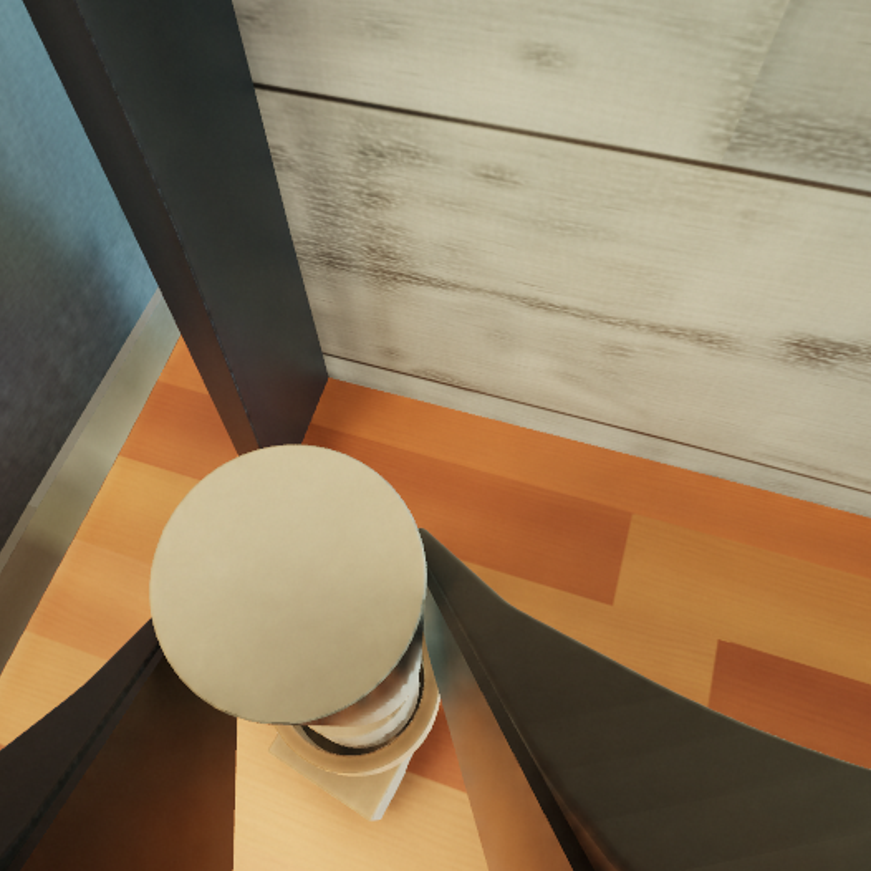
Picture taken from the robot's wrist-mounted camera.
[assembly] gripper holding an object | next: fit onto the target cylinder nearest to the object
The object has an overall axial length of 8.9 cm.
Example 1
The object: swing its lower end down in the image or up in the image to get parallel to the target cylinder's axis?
down
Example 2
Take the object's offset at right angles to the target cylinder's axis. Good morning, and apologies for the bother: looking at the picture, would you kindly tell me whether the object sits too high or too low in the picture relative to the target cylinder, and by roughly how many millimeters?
Too high, by 2.0 mm
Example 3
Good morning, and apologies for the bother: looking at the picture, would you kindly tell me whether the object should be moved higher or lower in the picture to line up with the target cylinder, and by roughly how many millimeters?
Lower, by 2.0 mm
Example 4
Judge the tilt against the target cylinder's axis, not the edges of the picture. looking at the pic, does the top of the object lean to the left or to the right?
right
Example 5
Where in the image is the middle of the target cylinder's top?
(347, 665)
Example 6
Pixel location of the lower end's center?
(352, 652)
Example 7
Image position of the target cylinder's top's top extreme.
(348, 596)
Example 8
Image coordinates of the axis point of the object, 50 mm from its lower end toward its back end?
(327, 622)
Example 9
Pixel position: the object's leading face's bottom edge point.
(351, 726)
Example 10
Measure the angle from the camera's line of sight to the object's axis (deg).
6.5°
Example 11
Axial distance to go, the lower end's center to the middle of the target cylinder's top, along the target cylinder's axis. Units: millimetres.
Hard to tell when looking along the axis: about 0 to 14 mm. A look from the side would settle it.
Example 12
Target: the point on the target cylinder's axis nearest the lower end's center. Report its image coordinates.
(345, 662)
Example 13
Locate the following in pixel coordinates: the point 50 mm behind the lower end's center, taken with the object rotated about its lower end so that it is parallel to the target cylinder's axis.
(317, 594)
